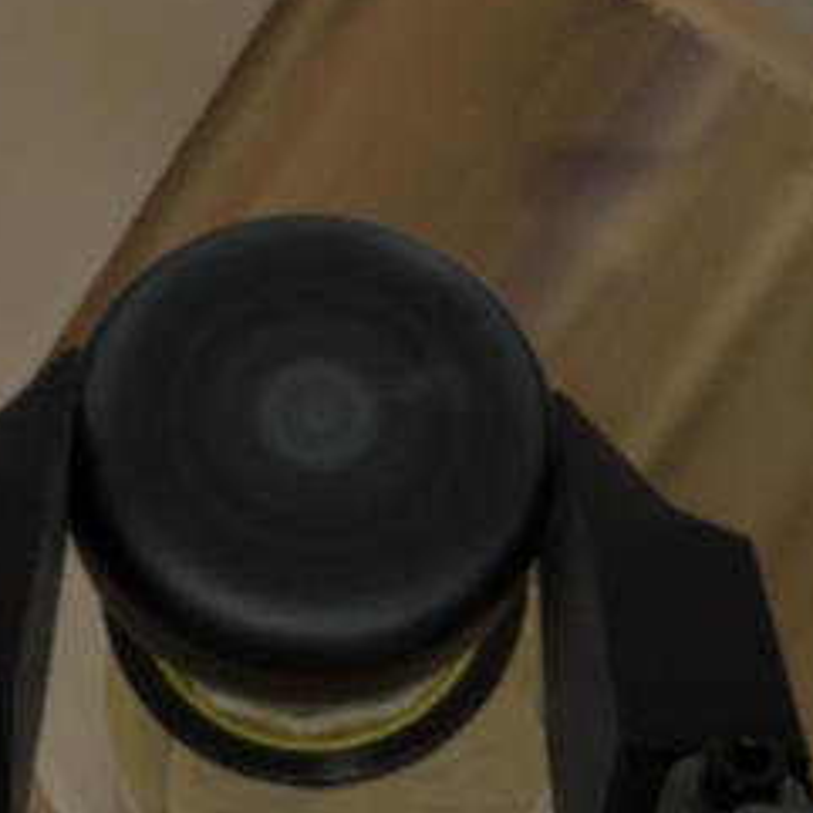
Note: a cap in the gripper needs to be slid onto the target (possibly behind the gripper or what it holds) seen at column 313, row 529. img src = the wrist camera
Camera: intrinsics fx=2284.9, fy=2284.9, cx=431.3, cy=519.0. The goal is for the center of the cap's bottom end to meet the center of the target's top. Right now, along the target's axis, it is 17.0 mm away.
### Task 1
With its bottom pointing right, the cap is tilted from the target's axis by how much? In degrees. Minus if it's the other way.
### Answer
-6

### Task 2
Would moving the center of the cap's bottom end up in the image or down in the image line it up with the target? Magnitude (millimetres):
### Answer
down, 0.4 mm

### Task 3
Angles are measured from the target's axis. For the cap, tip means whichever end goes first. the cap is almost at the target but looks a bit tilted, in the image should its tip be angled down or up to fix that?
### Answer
its tip should be angled up.

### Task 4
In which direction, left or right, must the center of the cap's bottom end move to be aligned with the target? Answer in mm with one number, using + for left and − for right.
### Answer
0.1

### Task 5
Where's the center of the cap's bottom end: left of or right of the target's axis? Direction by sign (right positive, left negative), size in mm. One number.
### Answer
0.1

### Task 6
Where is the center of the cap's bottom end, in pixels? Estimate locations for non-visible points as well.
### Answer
(307, 480)

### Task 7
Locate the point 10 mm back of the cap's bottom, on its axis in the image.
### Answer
(314, 431)

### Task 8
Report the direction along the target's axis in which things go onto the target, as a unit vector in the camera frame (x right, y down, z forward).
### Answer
[-0.01, 0.23, 0.97]

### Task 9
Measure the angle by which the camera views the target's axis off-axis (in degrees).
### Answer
13°

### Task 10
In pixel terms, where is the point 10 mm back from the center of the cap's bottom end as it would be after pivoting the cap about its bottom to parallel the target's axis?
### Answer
(301, 449)

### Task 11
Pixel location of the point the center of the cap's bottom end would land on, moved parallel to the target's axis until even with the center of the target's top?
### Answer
(314, 525)
